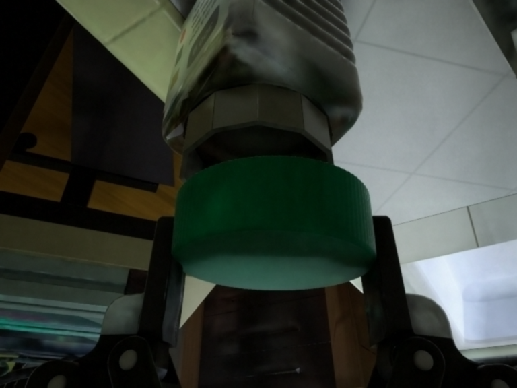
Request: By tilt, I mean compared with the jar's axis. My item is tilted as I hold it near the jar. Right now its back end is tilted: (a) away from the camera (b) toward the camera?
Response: a
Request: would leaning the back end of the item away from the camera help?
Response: no
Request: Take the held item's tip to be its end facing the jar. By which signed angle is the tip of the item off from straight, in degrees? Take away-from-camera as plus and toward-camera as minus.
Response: -6°
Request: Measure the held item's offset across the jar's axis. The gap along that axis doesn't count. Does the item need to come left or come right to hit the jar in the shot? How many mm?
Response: Left, 5.3 mm
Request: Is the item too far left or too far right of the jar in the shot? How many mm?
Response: Right, 5.3 mm
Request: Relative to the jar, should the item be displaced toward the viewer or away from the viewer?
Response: Away from the viewer
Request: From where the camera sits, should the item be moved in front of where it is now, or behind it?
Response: behind
